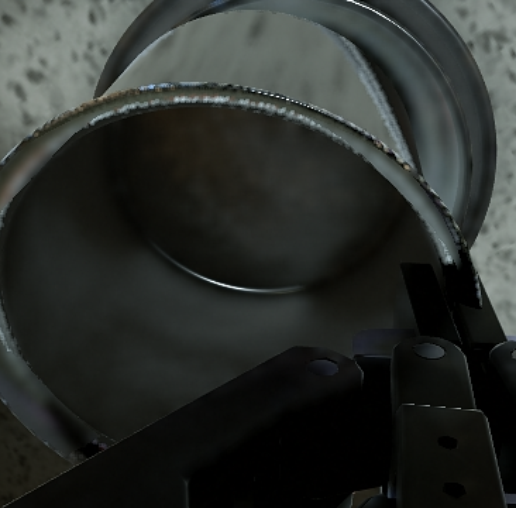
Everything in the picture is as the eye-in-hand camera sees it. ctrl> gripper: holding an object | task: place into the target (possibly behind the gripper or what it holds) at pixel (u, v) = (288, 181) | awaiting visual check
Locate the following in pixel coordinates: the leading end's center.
(258, 165)
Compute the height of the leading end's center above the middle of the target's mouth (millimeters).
10 mm
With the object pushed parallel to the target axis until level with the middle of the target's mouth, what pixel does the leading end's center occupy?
(260, 157)
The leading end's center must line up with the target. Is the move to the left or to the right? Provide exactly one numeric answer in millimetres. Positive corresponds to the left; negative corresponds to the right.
-8
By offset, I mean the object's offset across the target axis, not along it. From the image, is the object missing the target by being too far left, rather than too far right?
Yes
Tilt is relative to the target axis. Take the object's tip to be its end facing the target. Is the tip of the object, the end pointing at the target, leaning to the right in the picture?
Yes
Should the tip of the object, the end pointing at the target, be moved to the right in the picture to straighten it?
No
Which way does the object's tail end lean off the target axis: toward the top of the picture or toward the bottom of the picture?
Down
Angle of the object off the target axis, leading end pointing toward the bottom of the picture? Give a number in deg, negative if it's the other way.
-10
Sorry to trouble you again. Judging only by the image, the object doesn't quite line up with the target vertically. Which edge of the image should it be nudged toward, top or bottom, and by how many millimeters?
Bottom, 7 mm
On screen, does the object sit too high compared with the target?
Yes
